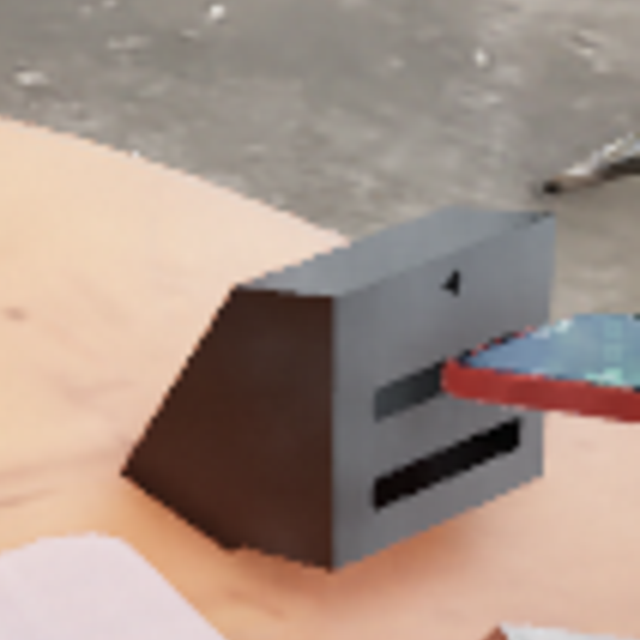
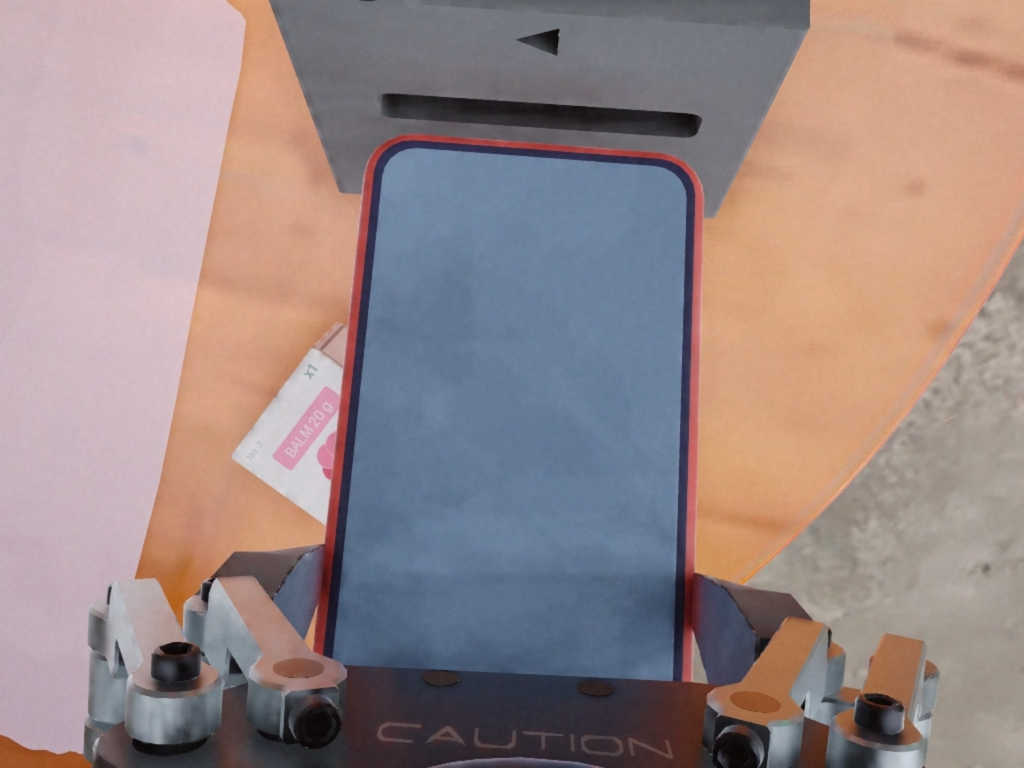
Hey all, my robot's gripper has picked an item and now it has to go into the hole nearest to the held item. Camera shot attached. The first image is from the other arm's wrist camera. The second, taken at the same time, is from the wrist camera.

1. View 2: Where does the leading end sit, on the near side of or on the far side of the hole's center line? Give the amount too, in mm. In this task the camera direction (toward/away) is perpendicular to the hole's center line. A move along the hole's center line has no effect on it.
near side, 11.1 mm

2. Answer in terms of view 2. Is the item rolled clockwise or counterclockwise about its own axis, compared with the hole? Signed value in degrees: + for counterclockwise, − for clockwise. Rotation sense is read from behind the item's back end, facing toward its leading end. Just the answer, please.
-1

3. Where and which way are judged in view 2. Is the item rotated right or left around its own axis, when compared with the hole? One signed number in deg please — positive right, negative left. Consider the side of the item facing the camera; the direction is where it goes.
1

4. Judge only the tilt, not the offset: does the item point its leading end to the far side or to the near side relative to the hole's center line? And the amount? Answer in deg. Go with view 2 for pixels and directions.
far side, 1°

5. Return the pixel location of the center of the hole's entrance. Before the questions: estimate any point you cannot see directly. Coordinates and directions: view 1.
x=450, y=374

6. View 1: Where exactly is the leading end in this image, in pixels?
x=503, y=351

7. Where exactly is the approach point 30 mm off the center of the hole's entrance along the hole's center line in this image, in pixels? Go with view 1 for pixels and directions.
x=560, y=390

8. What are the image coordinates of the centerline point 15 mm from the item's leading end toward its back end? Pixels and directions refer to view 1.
x=560, y=358

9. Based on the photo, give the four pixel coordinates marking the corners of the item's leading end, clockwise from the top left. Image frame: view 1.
x=438, y=361, x=567, y=313, x=565, y=341, x=437, y=390

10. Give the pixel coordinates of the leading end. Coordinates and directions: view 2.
x=536, y=149

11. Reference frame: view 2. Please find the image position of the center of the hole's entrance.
x=539, y=115

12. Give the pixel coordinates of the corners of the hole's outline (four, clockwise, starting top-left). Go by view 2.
x=375, y=92, x=704, y=114, x=695, y=138, x=381, y=117

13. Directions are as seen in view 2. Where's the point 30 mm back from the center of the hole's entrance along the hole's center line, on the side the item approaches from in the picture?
x=531, y=229

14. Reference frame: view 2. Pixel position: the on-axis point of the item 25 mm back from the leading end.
x=530, y=250

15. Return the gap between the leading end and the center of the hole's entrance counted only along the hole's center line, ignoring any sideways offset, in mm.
14.5 mm

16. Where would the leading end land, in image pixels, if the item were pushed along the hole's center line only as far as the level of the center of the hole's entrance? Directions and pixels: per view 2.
x=540, y=93

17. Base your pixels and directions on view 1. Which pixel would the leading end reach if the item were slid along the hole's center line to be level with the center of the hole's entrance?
x=451, y=344

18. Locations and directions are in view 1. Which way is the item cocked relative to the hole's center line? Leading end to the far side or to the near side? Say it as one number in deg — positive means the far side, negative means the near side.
0
